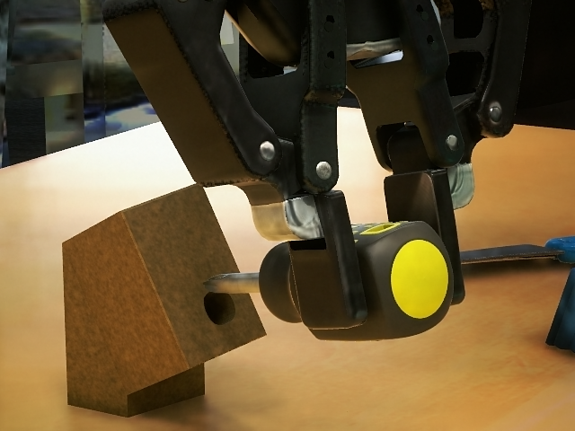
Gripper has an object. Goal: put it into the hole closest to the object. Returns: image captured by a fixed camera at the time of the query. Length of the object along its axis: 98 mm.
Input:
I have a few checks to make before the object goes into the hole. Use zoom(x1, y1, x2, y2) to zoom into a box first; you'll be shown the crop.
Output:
zoom(120, 200, 290, 370)
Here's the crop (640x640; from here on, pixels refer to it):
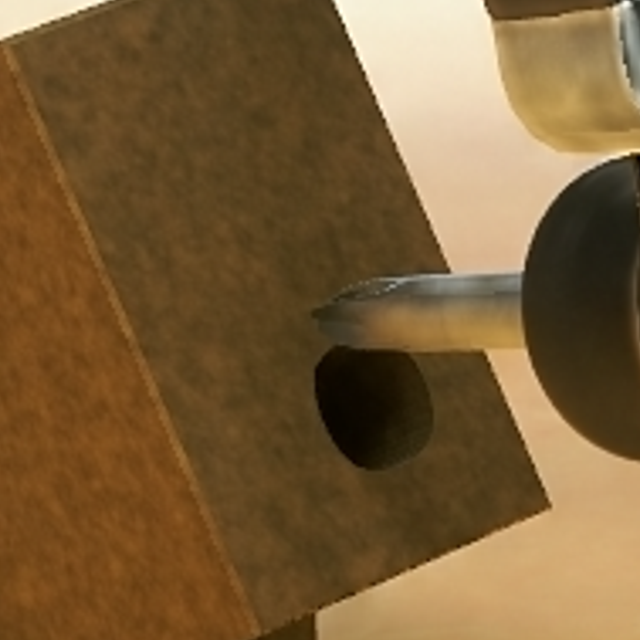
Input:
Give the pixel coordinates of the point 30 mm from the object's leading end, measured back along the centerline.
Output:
[552, 310]
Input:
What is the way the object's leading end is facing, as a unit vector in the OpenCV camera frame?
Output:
[-0.63, 0.04, 0.78]
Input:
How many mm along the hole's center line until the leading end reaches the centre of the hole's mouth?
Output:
10.4 mm
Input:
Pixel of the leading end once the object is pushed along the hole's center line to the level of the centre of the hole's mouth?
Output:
[255, 349]
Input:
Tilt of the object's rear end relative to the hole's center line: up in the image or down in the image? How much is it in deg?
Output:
down, 14 degrees
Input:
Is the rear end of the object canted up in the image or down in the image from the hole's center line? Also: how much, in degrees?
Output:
down, 14 degrees
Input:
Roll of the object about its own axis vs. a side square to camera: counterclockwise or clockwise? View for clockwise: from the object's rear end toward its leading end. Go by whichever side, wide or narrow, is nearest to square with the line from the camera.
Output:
counterclockwise
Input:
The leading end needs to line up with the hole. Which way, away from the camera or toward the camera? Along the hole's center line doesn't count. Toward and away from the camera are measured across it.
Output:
away
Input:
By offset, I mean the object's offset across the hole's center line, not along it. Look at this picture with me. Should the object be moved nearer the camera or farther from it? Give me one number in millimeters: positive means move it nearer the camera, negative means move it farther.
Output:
-8.8 mm
